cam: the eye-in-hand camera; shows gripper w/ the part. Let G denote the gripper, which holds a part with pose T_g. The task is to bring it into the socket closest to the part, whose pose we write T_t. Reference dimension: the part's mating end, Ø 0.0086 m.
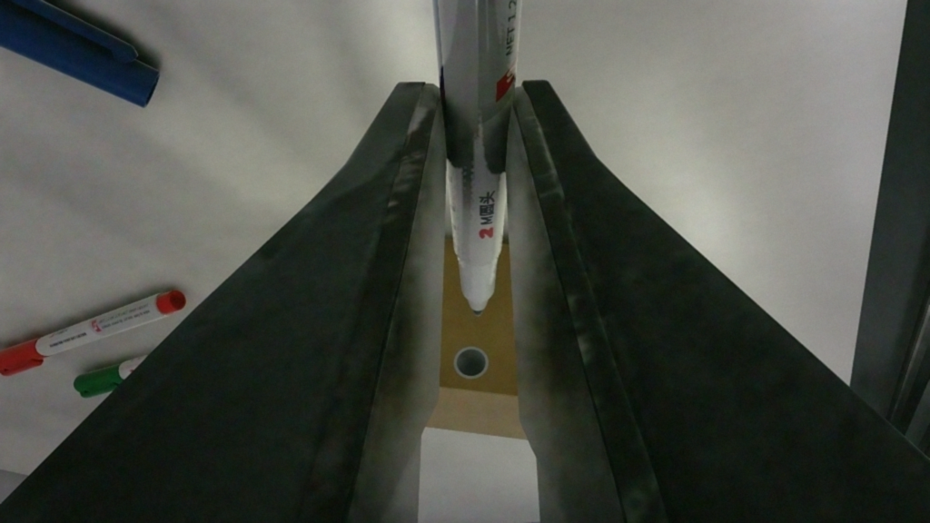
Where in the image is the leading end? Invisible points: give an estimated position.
(478, 313)
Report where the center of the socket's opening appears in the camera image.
(471, 362)
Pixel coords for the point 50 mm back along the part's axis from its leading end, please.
(477, 208)
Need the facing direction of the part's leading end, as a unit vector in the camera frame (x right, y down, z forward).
[0.02, 0.48, 0.87]
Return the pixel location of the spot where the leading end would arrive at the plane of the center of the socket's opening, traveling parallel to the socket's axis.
(479, 362)
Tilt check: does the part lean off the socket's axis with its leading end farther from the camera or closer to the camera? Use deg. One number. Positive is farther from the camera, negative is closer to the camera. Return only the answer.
+6
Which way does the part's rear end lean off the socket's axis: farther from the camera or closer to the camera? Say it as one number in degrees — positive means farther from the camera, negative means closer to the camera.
-6
